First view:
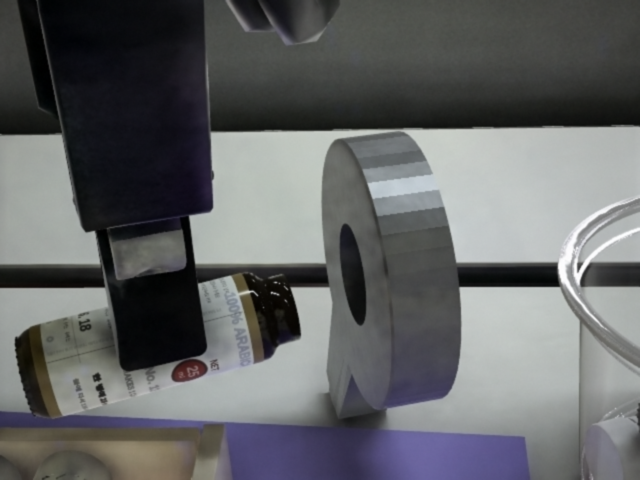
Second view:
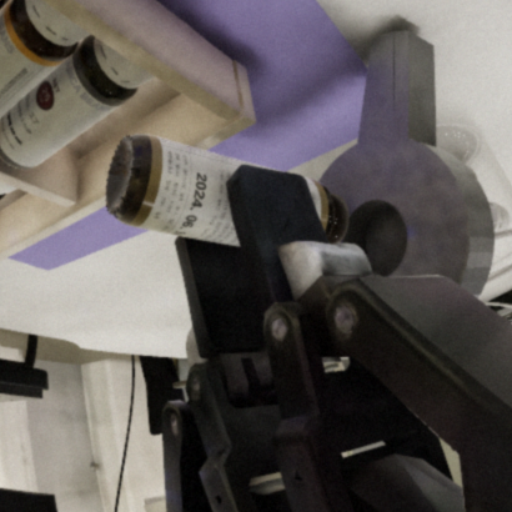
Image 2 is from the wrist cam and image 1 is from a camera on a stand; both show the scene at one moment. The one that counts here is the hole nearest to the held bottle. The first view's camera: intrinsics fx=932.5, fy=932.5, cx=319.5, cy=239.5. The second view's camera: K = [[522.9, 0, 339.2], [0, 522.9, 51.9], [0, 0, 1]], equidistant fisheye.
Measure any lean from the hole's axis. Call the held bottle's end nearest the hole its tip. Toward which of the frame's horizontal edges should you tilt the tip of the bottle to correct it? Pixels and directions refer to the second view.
Toward the top edge

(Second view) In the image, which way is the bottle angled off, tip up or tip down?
Tip down

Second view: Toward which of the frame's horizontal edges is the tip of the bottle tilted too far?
Toward the bottom edge

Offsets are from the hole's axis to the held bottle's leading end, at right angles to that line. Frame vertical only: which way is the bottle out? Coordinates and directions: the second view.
Toward the top

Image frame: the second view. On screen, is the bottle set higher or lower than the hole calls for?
higher

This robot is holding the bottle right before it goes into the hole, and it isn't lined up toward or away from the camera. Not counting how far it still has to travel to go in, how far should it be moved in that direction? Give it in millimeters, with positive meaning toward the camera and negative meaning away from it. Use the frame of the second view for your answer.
+4 mm

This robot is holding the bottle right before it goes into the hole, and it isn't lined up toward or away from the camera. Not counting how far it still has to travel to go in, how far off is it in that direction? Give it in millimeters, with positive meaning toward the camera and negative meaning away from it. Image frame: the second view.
-4 mm

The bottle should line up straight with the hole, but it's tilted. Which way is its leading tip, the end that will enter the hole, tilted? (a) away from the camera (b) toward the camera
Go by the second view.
b

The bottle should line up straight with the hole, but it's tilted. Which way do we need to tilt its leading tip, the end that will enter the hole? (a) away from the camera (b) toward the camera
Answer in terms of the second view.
a
